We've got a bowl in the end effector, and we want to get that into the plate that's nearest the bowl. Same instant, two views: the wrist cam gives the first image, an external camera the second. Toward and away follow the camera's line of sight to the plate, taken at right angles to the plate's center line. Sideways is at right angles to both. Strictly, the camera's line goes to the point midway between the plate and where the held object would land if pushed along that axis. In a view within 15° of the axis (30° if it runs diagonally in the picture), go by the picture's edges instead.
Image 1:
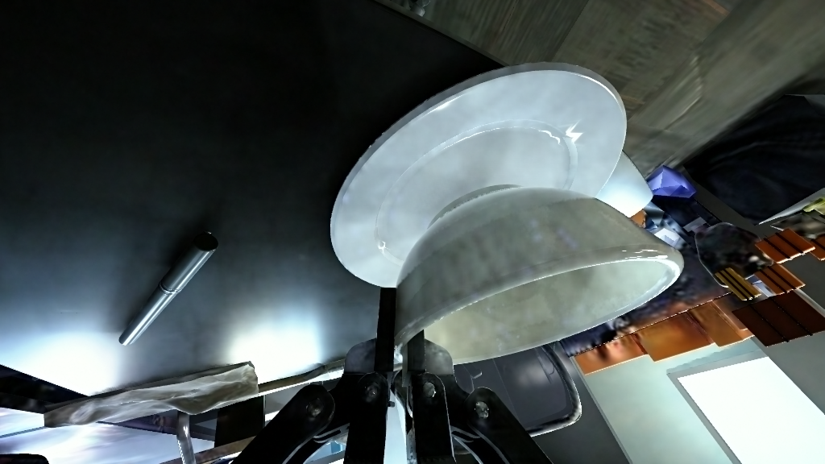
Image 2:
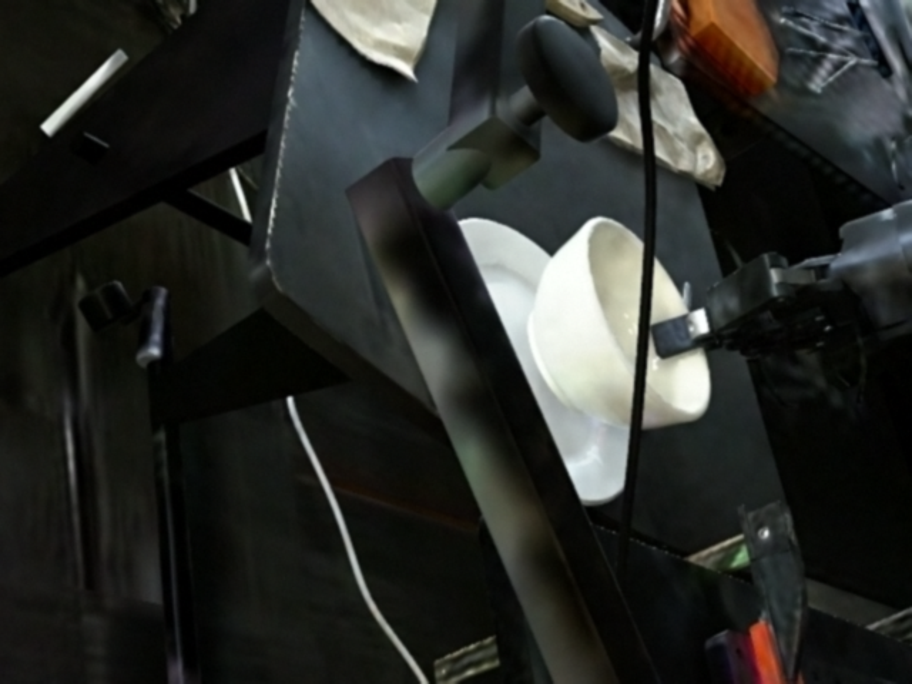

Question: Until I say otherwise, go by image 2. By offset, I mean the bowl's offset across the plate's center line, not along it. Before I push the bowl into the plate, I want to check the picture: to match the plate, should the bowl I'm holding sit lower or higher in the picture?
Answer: higher

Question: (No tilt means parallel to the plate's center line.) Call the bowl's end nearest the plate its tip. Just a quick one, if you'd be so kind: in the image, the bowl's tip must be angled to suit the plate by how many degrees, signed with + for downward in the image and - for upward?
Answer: +2°

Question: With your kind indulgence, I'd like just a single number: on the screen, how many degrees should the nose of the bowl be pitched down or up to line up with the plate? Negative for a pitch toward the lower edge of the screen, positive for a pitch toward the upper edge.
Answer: -2°

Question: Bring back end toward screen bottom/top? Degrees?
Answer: Toward screen top, 2°

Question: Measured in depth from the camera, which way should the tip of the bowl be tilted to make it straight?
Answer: Away from the camera

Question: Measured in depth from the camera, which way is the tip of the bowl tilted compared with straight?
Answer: Toward the camera

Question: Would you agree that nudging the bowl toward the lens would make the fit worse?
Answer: No
